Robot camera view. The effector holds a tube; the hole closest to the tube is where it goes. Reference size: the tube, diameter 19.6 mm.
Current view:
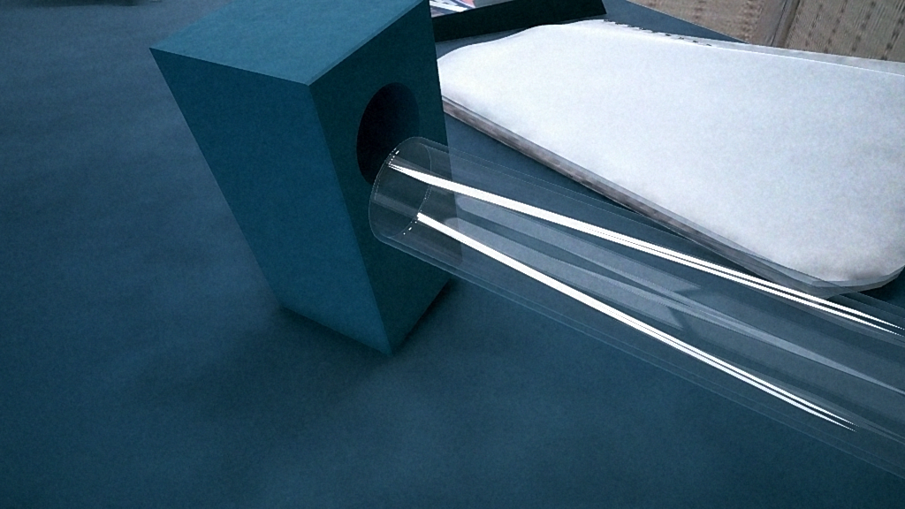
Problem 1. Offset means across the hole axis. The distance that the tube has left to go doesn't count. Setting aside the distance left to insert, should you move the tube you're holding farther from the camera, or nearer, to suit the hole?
Farther

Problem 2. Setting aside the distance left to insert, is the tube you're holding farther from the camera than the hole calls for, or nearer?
Nearer

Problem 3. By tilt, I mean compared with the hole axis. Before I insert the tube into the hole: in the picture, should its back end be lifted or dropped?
Lifted

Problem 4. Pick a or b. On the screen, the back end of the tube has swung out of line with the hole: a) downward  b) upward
a

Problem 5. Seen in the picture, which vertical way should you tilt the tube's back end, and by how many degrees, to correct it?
Up, 4°

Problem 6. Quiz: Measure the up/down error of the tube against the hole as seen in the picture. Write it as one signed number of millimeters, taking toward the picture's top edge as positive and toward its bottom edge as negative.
-8.8 mm

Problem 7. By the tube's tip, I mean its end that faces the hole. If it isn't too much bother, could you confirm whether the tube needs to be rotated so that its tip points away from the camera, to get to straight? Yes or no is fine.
Yes
